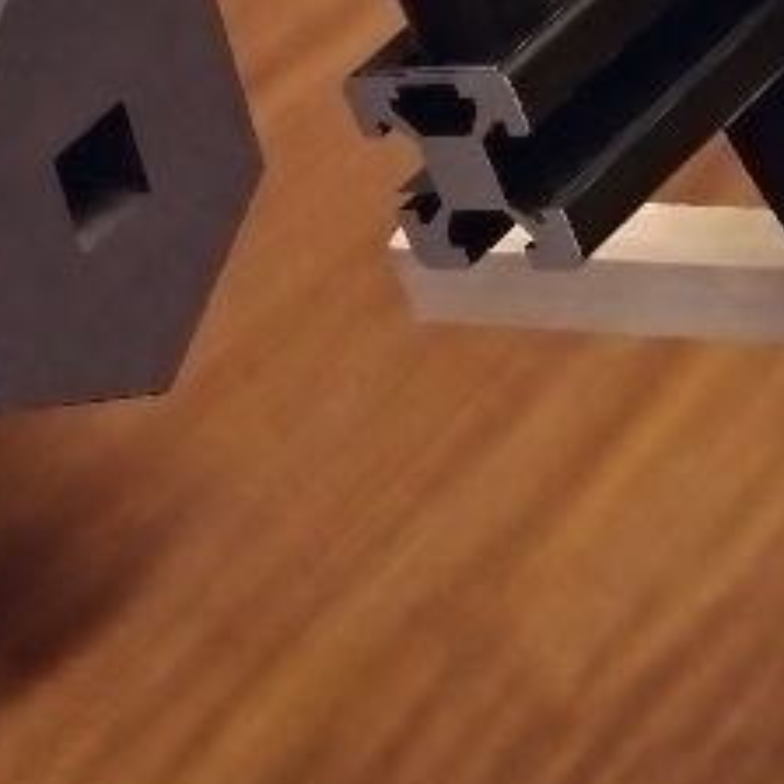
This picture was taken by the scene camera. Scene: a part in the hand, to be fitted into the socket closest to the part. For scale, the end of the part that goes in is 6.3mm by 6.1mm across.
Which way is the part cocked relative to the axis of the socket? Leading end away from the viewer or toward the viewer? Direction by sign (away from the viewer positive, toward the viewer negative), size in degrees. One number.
5

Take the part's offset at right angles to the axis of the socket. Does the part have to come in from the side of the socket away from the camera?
Yes

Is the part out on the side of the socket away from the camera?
Yes

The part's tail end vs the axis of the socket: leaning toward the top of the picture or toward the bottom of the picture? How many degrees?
Up, 6 degrees

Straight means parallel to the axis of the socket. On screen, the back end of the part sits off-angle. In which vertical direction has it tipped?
Up

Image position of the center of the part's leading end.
(419, 257)

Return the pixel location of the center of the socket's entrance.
(102, 177)

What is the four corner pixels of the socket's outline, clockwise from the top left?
(52, 159), (122, 99), (151, 193), (83, 255)

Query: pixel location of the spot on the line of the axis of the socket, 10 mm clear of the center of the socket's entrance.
(218, 196)

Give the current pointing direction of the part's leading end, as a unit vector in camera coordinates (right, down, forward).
[-0.78, -0.04, 0.63]

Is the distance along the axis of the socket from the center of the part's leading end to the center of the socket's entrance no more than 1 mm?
No

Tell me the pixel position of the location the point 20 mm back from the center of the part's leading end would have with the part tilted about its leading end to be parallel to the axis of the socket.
(678, 302)

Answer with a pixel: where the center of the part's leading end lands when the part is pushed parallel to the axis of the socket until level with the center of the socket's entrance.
(128, 207)
